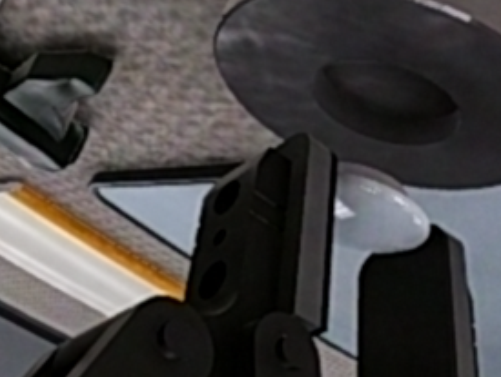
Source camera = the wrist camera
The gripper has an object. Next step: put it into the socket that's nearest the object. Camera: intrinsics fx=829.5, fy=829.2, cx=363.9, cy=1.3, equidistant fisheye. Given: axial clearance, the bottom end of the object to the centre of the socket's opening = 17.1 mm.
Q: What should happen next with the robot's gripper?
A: Shift the object 3 mm to the near side. Then slide it straight in.
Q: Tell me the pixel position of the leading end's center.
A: (358, 188)
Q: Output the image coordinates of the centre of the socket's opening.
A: (384, 105)
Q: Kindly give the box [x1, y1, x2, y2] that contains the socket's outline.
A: [310, 59, 460, 145]
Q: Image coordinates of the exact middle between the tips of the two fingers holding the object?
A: (348, 236)
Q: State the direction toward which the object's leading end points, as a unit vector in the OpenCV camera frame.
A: [0.25, -0.75, 0.61]
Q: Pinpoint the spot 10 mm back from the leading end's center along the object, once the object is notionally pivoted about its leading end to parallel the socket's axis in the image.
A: (344, 235)
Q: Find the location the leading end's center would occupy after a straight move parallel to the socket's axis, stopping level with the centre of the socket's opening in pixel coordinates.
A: (382, 112)
